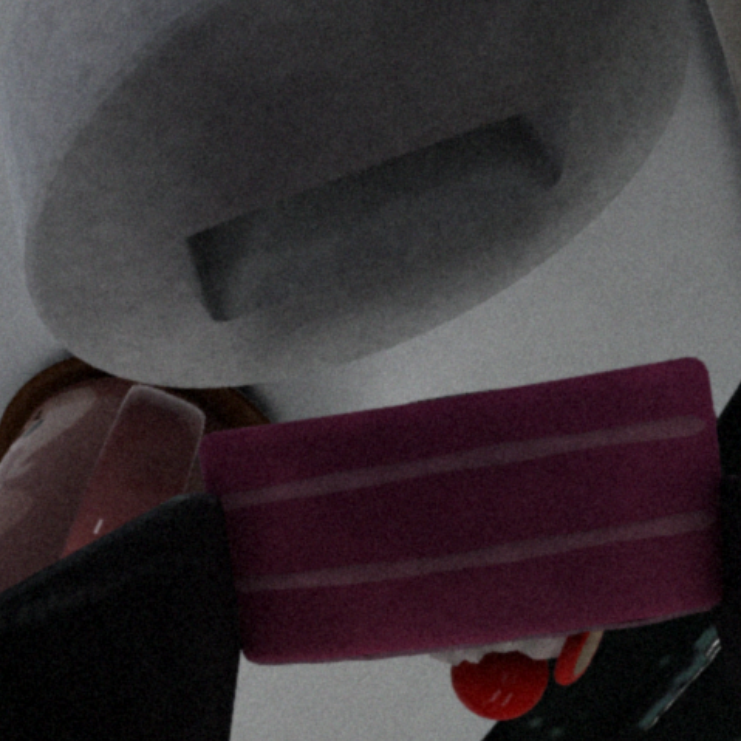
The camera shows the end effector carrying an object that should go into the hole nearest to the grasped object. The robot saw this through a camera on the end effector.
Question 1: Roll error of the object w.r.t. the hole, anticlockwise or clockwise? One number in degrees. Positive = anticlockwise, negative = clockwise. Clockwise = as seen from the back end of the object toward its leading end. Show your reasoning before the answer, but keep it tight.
Across its leading end, its midline runs from [234, 426] to [695, 358]
Matched to the hole, that would run from [222, 425] to [683, 362]
So it's rolled about 10° anticlockwise
Answer: +10

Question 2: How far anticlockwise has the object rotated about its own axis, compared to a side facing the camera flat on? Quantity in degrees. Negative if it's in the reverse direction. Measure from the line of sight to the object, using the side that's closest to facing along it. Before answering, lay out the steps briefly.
Across its leading end, its midline runs from [234, 426] to [695, 358]
Square to the camera, that would run from [228, 426] to [690, 360]
So it's rolled about 5° anticlockwise
Answer: +5

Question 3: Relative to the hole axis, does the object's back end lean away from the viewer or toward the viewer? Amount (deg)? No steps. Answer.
13 deg away

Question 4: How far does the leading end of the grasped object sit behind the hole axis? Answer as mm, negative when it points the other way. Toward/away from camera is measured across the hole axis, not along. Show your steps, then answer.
Leading end at [459, 395], hole at [386, 212]
Gap along the axis ≈ 36.5 mm
Pushed straight in, it lands at [361, 194]
Its miss has a component of 27.2 px toward the viewer
Scale that way ≈ 3.12 px/mm
Offset = 27.2 / 3.12 = 8.7 mm
Answer: -8.7

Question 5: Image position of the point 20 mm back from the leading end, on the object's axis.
[479, 535]

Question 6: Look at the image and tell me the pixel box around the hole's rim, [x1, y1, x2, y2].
[163, 87, 579, 327]

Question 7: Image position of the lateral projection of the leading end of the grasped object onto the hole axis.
[481, 402]
